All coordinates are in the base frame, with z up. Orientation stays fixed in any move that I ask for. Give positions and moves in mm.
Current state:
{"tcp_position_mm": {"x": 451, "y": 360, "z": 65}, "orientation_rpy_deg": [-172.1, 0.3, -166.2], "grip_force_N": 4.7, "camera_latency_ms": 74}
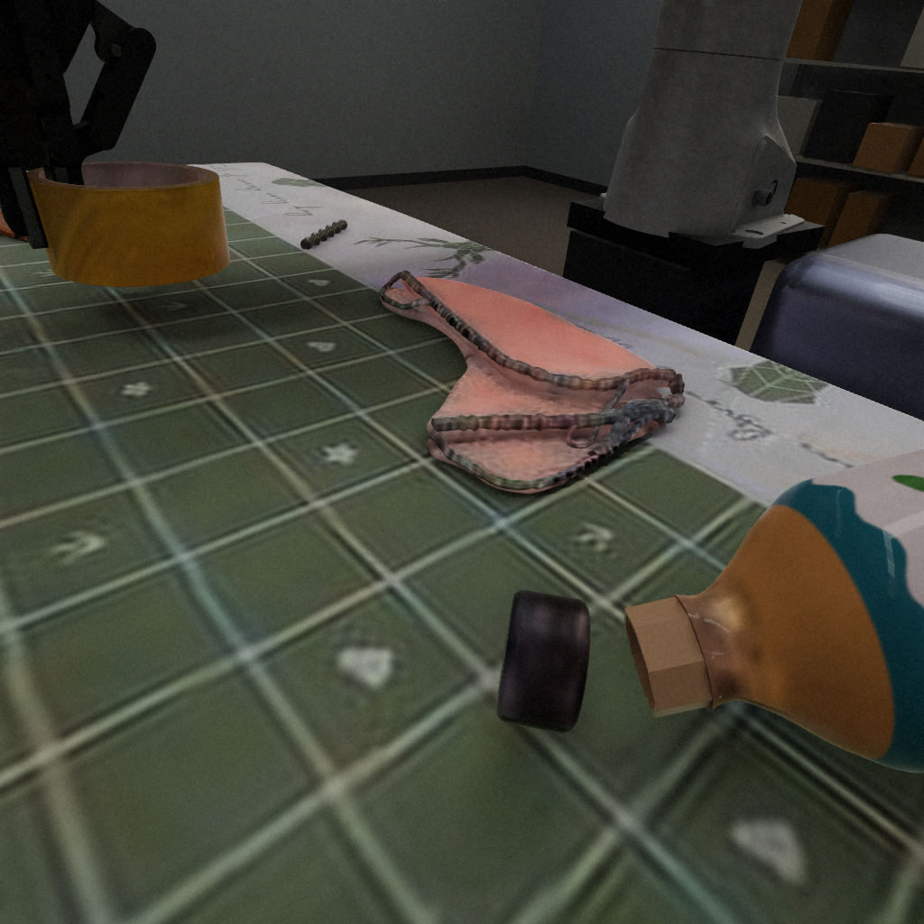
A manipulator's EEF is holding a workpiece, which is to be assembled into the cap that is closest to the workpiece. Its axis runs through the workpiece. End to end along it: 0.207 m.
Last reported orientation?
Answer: [-172.1, 0.3, -166.2]
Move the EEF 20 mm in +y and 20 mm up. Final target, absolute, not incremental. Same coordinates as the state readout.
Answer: {"x": 451, "y": 380, "z": 85}
